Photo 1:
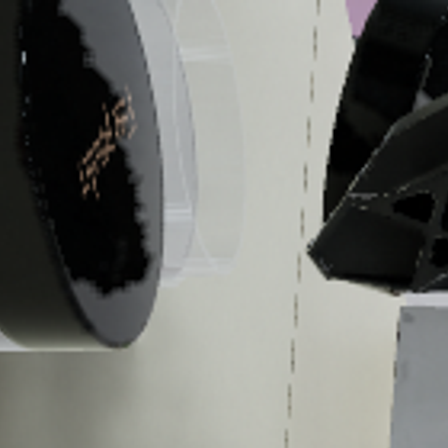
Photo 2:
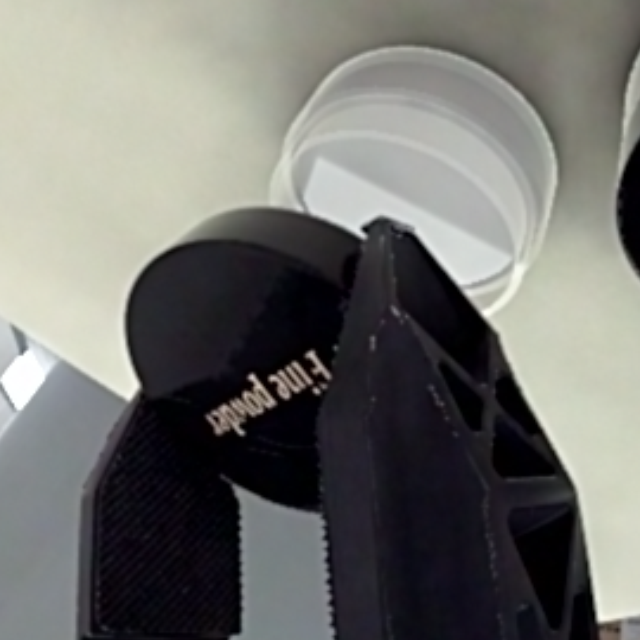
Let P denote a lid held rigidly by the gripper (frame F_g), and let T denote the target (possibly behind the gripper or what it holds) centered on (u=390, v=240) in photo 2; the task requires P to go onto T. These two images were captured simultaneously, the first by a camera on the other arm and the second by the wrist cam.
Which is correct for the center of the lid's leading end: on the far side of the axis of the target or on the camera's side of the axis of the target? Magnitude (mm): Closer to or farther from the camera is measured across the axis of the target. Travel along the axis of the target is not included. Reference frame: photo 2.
Far side, 3.5 mm

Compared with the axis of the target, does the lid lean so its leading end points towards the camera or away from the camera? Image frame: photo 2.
Away

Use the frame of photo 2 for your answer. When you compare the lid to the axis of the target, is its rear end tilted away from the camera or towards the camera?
Towards
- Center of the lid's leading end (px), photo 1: (372, 133)
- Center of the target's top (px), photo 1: (212, 130)
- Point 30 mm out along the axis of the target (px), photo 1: (388, 129)
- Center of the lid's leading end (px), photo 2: (297, 353)
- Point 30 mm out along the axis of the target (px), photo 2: (321, 378)
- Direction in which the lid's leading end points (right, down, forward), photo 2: [0.48, -0.37, 0.79]
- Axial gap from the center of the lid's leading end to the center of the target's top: 26.3 mm
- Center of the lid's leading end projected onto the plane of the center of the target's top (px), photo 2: (359, 238)
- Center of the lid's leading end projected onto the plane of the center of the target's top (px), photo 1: (221, 134)

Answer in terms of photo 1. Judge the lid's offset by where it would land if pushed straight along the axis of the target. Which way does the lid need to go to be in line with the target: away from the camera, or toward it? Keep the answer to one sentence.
It needs to go toward the camera.

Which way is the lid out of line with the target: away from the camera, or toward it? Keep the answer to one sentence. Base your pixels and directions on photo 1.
It is out of line away from the camera.

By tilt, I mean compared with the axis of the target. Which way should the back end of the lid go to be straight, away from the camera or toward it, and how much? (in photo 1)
Away from the camera, 6 degrees.

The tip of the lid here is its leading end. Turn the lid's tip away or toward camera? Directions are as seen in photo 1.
toward
